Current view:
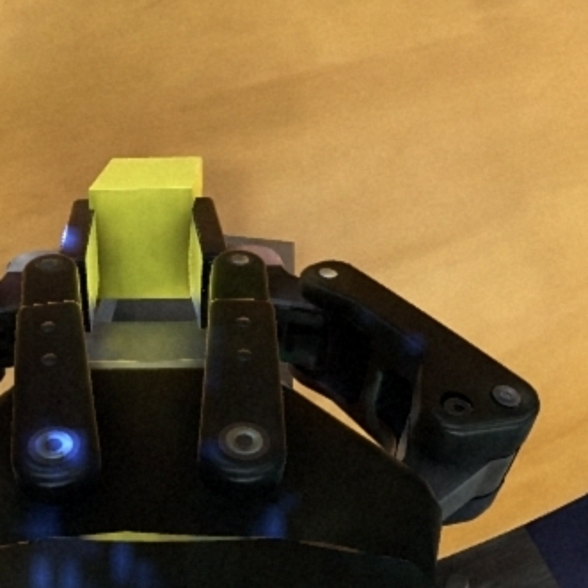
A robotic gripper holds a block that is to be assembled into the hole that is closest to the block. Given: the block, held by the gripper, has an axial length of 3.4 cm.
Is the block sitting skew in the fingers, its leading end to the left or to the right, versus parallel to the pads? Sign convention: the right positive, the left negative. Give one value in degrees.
0.2
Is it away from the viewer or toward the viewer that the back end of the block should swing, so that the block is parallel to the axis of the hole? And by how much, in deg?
toward, 17.6°
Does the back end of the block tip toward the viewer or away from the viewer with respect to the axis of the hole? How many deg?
away, 17.6°
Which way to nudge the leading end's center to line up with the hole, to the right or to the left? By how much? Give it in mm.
right, 0.3 mm
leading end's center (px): (151, 276)
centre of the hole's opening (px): (152, 284)
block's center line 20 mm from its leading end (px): (149, 216)
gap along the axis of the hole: 3.8 mm
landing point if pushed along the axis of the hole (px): (151, 284)
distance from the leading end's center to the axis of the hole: 0.3 mm
